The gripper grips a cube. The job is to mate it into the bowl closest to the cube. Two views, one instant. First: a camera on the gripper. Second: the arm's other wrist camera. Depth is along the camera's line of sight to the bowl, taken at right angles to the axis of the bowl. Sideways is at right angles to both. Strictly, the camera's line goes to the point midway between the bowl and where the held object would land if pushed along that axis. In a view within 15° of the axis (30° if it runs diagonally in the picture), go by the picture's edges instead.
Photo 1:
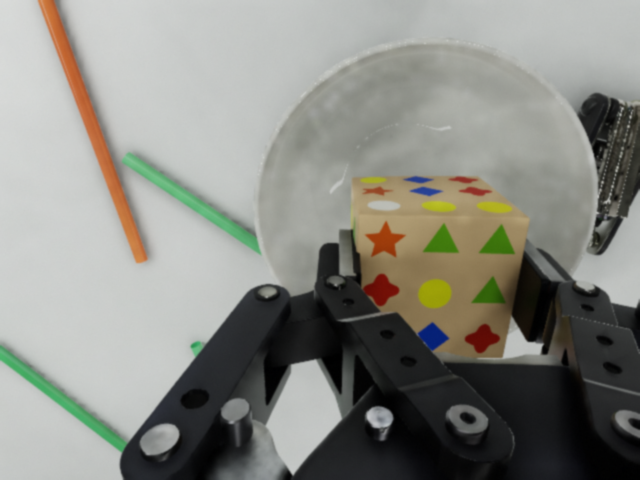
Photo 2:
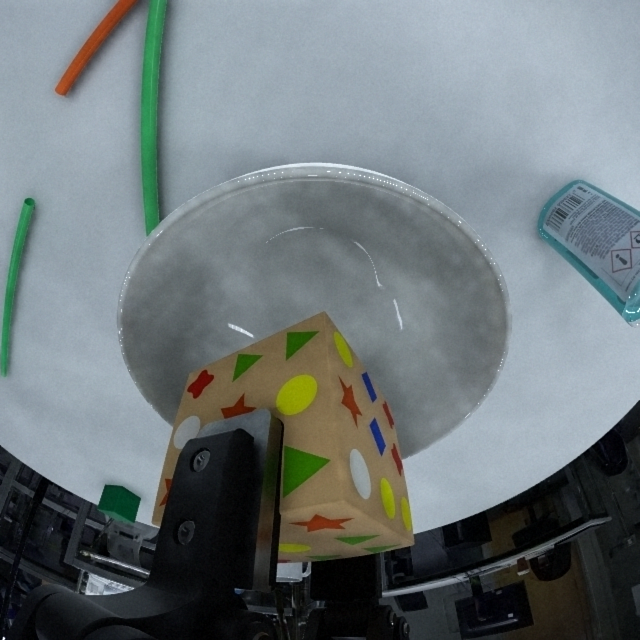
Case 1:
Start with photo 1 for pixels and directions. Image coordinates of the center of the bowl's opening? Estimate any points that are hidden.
(420, 221)
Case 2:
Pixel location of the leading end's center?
(410, 234)
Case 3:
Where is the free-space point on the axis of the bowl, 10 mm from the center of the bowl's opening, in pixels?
(424, 229)
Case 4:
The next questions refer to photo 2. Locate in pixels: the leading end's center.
(295, 391)
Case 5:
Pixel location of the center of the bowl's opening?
(312, 385)
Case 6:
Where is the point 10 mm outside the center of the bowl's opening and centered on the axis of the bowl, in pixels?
(312, 407)
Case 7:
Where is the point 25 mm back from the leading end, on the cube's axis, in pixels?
(293, 453)
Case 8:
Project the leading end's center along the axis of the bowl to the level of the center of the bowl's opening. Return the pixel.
(295, 382)
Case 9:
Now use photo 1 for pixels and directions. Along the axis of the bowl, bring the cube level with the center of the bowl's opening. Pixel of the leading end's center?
(409, 230)
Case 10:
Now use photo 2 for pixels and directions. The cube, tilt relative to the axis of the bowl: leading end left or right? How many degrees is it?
1 degree left
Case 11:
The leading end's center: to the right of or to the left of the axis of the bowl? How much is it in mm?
6.3 mm left
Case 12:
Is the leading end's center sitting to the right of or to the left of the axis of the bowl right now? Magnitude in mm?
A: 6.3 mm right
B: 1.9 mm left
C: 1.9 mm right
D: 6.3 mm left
D
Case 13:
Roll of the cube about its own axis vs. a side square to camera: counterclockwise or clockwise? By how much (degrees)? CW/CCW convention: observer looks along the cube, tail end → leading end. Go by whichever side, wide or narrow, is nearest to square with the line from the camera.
33 degrees counterclockwise
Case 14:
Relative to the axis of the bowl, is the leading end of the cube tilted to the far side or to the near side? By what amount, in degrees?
0 degrees
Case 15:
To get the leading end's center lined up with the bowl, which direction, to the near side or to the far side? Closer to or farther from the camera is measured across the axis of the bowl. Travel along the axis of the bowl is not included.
far side
